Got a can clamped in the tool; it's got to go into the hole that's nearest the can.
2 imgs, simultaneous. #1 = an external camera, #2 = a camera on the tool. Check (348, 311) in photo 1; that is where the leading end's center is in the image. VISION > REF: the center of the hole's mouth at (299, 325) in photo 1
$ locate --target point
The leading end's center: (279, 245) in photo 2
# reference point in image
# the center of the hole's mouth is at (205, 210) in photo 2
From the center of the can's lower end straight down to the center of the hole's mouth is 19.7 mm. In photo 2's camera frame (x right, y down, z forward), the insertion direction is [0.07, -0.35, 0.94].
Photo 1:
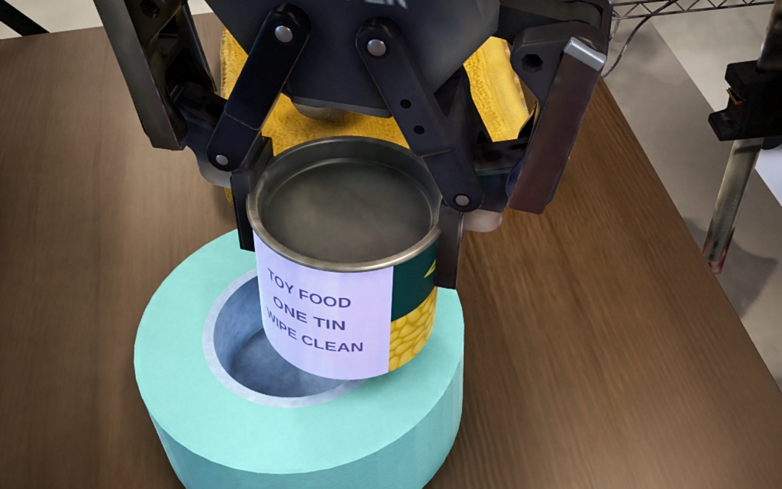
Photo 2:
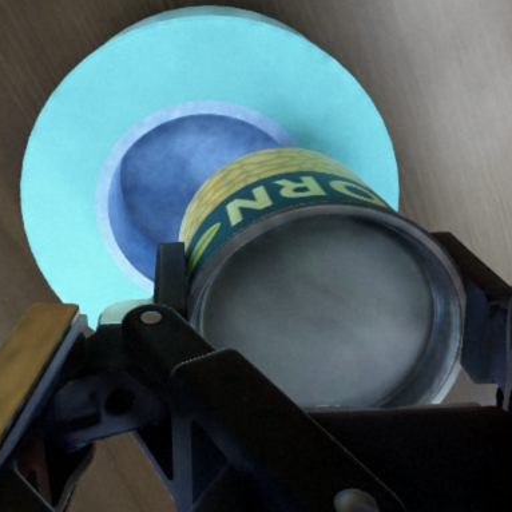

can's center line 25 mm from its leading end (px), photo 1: (348, 263)
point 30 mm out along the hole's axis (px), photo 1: (289, 274)
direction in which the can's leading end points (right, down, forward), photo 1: [-0.03, 0.72, 0.70]
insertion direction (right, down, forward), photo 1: [0.05, 0.70, 0.72]
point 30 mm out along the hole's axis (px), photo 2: (204, 248)
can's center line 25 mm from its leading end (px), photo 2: (296, 280)
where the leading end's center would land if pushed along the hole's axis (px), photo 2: (273, 221)
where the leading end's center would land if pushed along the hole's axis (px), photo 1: (353, 344)
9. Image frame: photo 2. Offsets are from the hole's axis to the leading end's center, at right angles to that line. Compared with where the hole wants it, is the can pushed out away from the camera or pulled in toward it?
Pushed out
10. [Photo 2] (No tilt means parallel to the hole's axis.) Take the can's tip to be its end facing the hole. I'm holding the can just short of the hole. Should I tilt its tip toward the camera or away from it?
Toward the camera.
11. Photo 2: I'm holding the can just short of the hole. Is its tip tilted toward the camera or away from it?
Away from the camera.
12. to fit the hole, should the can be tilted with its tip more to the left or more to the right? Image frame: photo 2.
right
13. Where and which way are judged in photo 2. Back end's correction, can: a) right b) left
b
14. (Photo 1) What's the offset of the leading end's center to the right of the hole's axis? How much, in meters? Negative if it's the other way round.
0.0195
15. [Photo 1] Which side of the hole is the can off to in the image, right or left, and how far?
Right, 19.5 mm
